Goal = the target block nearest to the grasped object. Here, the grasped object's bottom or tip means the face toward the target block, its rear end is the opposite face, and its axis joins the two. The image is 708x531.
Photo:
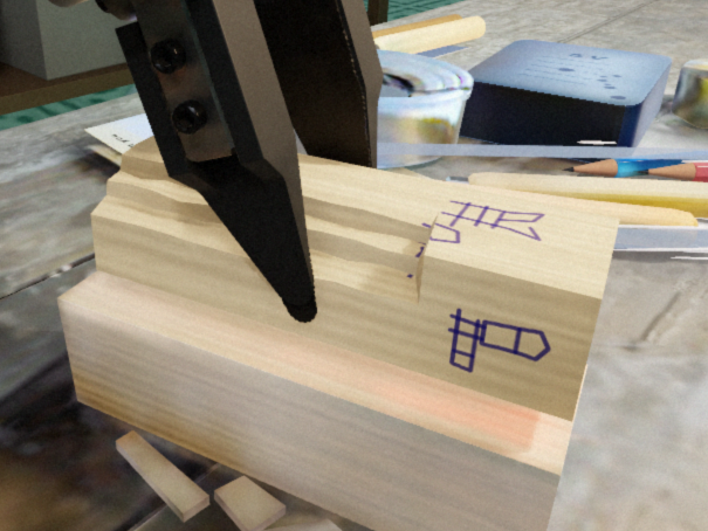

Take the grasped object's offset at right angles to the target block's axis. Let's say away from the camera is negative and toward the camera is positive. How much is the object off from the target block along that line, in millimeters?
-2.8 mm
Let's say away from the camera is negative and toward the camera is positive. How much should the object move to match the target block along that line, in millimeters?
+2.8 mm
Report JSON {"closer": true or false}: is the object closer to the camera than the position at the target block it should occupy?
{"closer": false}
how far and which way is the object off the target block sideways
5.4 mm right
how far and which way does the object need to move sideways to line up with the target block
5.4 mm left
